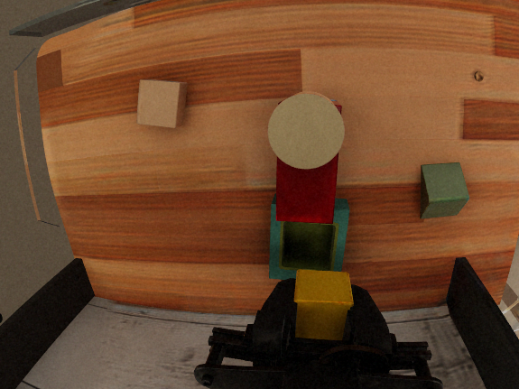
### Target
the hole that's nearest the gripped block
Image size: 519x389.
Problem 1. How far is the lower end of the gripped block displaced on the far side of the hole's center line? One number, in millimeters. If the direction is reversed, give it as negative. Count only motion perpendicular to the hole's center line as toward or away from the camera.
10.6

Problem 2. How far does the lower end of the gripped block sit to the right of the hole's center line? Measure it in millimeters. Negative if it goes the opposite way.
8.5

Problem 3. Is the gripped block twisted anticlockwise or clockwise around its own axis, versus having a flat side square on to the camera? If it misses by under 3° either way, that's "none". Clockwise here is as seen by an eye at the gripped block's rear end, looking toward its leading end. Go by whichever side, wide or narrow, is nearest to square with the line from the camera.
Clockwise

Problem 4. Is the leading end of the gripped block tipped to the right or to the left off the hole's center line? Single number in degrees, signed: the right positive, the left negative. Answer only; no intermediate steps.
0
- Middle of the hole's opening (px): (307, 246)
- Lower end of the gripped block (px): (320, 291)
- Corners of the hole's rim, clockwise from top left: (283, 221), (336, 225), (330, 270), (281, 266)
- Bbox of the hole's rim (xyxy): [281, 221, 336, 270]
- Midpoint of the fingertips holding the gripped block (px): (321, 298)
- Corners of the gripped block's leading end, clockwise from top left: (296, 268), (349, 271), (342, 311), (294, 309)
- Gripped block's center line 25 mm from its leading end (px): (321, 319)
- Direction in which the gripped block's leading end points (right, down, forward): [0.02, -0.32, 0.95]
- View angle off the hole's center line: 28°
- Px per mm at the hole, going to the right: 1.5
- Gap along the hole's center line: 34.8 mm
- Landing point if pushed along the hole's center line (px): (320, 261)
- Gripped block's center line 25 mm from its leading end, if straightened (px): (321, 319)
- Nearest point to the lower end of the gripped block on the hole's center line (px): (306, 275)
